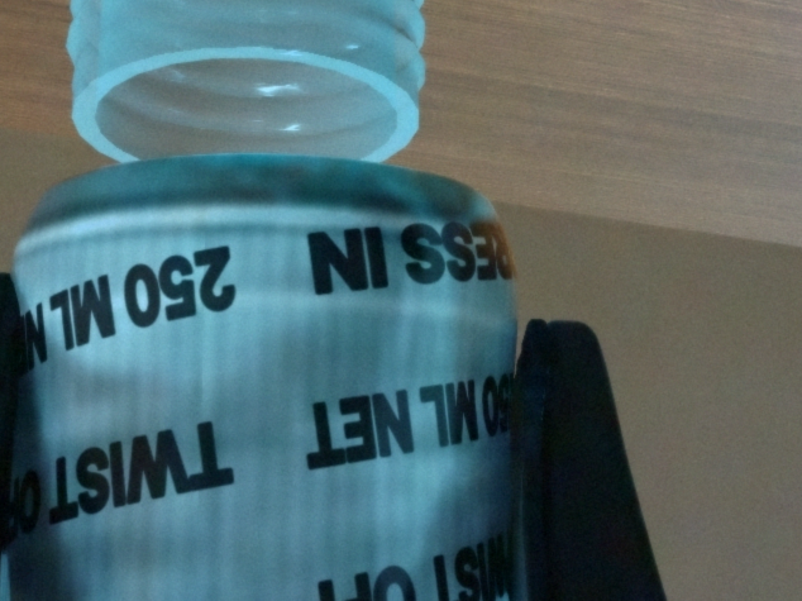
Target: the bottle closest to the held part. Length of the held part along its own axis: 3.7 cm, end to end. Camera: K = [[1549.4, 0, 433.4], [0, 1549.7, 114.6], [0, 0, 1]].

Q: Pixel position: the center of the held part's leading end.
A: [270, 207]
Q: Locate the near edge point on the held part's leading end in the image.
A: [272, 147]
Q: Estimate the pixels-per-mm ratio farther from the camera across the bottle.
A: 5.8
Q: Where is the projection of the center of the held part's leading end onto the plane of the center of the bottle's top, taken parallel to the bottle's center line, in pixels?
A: [271, 125]
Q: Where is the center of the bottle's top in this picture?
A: [247, 123]
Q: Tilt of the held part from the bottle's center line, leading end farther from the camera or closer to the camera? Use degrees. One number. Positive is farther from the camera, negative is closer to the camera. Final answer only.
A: -8
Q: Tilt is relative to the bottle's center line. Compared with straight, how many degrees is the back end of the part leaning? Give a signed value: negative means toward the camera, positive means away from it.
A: +8°
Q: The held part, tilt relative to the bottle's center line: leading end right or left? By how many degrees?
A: Right, 1°
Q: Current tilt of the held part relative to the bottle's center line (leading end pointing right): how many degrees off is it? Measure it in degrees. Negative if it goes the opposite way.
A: 1
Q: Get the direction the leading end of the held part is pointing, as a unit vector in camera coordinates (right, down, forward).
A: [0.00, -0.96, 0.28]
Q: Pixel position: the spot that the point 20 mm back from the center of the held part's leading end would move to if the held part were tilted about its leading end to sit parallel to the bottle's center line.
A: [267, 510]
